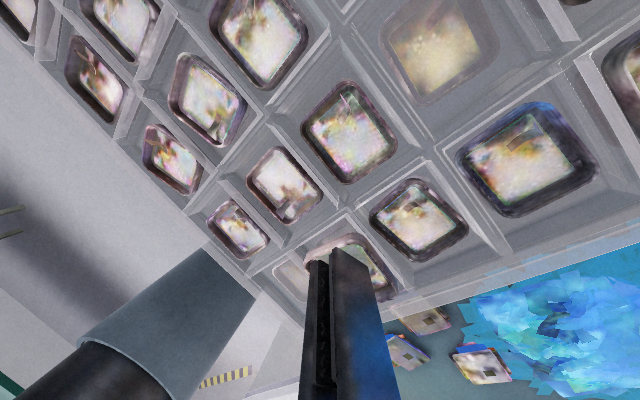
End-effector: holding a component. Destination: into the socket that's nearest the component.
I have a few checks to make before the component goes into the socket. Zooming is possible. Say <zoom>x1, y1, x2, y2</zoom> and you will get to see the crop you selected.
<zoom>260, 80, 520, 340</zoom>
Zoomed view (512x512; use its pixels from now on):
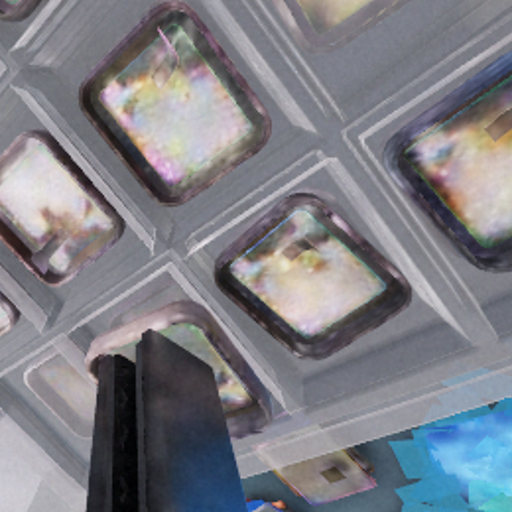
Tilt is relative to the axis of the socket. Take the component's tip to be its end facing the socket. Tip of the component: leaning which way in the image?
Left
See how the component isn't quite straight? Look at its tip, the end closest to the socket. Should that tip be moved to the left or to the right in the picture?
Right
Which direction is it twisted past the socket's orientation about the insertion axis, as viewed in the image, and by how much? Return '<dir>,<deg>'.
clockwise,7
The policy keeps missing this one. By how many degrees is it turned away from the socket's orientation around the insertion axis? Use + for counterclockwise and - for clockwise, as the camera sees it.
-7°
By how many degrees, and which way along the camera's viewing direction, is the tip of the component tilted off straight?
5° toward the camera
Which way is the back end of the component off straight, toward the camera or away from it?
Away from the camera, by 5°.
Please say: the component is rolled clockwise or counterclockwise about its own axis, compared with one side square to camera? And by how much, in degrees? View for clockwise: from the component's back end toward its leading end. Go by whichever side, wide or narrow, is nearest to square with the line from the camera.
36° counterclockwise
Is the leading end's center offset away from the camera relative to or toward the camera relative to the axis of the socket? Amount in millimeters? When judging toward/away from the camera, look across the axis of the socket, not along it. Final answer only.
15.8 mm toward
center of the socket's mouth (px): [170, 375]
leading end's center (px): [179, 369]
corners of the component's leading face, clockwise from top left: [83, 339], [196, 289], [277, 401], [166, 432]
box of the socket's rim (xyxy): [61, 269, 291, 459]
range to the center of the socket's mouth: 14.7 cm
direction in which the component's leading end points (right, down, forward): [0.19, -0.48, 0.86]
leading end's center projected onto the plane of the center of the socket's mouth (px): [184, 340]
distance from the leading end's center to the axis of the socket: 16.0 mm
